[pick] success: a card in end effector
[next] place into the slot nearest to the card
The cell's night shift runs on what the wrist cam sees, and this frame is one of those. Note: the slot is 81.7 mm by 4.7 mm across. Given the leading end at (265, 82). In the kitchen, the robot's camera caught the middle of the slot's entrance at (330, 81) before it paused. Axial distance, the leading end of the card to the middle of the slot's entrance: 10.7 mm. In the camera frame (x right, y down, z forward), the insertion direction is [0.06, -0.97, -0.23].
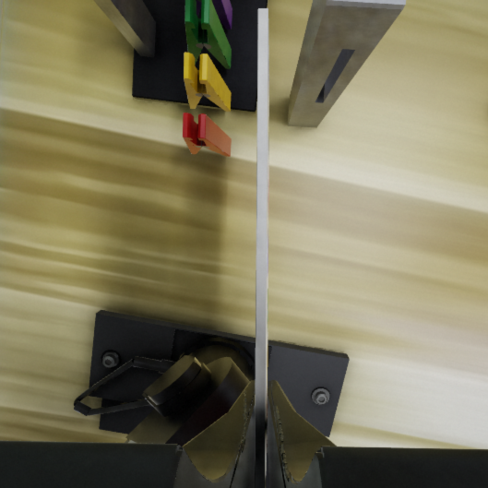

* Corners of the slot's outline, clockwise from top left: (342, 48), (355, 49), (323, 103), (314, 102)
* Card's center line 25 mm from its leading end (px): (264, 147)
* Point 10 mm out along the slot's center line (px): (328, 105)
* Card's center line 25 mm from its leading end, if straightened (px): (261, 150)
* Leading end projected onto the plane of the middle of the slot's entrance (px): (266, 51)
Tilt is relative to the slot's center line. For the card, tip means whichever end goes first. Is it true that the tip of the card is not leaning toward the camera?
Yes
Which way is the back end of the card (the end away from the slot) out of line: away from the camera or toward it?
Toward it
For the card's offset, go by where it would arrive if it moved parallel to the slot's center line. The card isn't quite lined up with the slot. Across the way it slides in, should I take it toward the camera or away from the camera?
away
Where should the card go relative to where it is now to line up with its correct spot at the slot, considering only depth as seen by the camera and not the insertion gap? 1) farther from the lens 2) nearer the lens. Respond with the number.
1
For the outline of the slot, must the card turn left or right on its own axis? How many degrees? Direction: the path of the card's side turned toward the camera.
1 degree right
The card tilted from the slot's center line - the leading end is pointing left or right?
Left
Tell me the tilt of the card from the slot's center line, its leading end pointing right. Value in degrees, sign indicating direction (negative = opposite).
-4
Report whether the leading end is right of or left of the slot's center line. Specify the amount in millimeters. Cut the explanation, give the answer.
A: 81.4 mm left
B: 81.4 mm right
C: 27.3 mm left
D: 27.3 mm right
C
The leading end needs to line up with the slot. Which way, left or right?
Right
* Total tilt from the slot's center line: 14 degrees
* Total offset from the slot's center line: 45.0 mm
